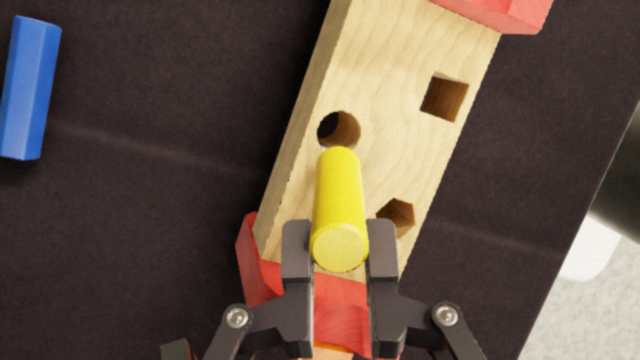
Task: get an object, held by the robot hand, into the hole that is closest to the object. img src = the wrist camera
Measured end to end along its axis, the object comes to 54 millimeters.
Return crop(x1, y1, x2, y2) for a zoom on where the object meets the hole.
crop(290, 90, 480, 280)
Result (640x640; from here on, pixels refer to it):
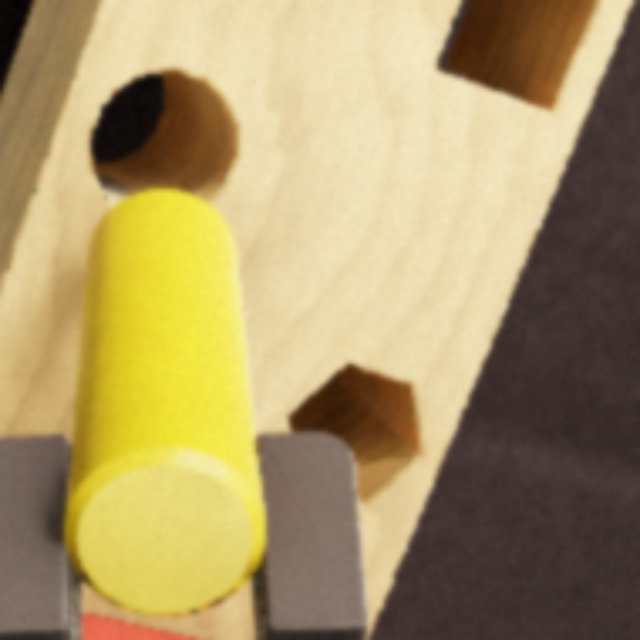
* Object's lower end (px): (162,254)
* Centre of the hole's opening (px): (165,147)
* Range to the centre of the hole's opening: 18.7 cm
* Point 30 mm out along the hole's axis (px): (252,212)
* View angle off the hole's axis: 19 deg
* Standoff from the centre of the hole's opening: 6.5 mm
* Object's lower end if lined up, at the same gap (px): (181,159)
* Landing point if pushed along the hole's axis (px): (146,239)

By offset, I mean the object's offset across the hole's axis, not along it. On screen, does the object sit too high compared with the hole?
No

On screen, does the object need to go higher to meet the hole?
Yes

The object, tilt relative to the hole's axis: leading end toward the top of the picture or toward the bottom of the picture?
Up

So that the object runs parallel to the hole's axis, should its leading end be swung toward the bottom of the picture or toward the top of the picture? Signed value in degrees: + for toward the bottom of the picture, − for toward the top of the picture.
+9

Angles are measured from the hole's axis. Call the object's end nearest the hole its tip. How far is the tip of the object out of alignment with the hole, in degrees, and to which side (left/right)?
15 degrees, right

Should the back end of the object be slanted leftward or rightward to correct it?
It should be slanted rightward.
